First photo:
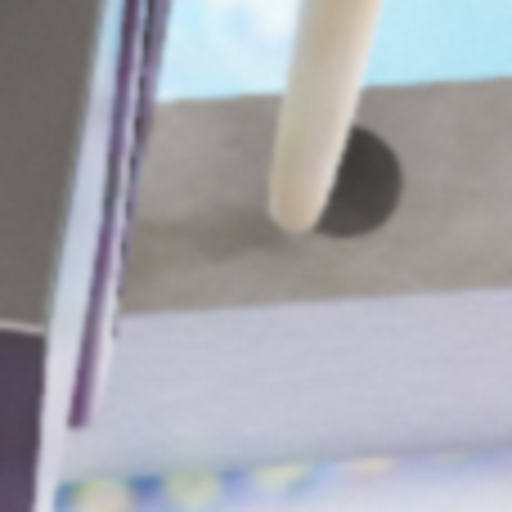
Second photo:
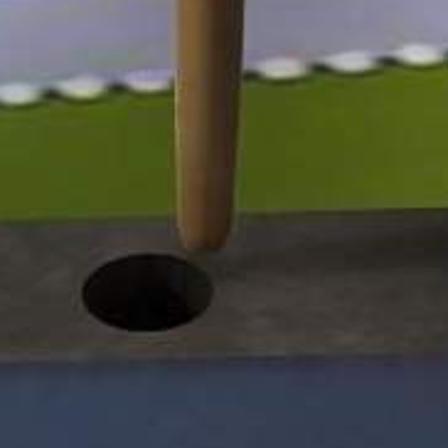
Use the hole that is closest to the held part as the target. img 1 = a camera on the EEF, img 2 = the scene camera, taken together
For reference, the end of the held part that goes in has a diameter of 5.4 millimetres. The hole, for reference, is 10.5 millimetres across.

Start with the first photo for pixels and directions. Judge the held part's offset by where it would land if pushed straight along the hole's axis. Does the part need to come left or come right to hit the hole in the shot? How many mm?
Right, 3.4 mm
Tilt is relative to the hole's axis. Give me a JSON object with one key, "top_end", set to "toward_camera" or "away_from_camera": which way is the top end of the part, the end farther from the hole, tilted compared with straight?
{"top_end": "toward_camera"}
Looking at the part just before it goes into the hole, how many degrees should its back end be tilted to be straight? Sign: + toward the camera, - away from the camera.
-6°
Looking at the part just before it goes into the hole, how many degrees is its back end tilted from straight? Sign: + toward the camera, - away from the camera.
+6°
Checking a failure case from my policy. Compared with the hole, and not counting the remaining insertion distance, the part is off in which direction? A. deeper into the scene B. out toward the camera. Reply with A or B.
B
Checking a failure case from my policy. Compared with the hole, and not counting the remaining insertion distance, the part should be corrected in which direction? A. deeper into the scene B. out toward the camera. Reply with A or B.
A
